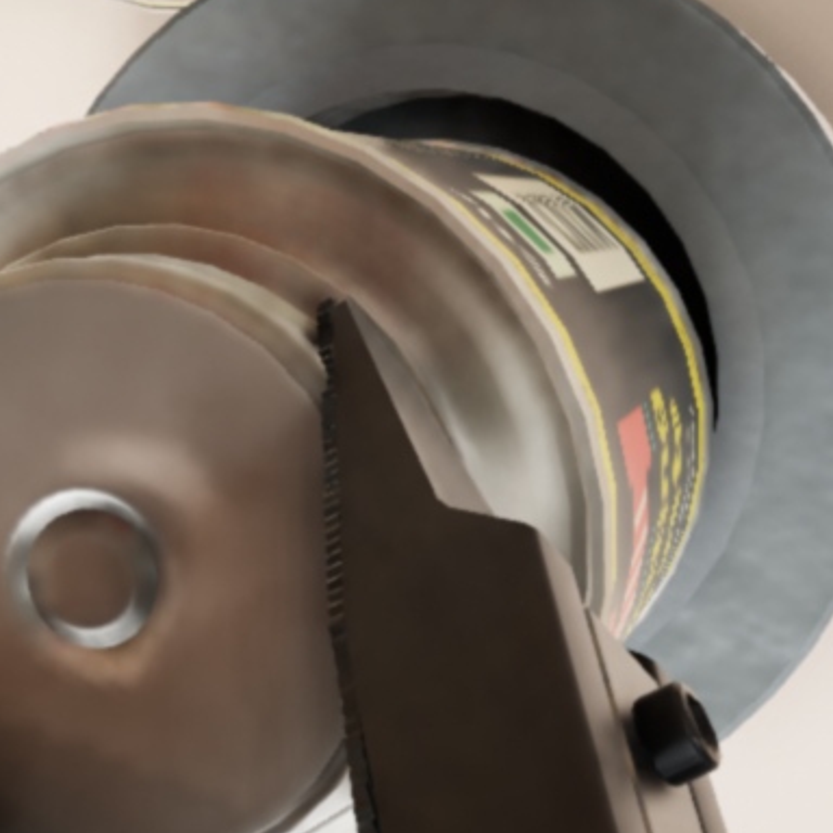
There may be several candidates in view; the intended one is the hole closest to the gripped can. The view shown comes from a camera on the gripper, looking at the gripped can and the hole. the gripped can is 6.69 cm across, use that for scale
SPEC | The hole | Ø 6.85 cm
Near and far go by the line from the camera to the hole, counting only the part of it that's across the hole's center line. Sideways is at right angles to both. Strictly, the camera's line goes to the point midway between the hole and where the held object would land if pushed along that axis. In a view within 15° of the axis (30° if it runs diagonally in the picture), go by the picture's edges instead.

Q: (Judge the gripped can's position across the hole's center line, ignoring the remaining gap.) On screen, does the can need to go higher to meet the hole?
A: Yes

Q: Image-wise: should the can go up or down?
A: Up
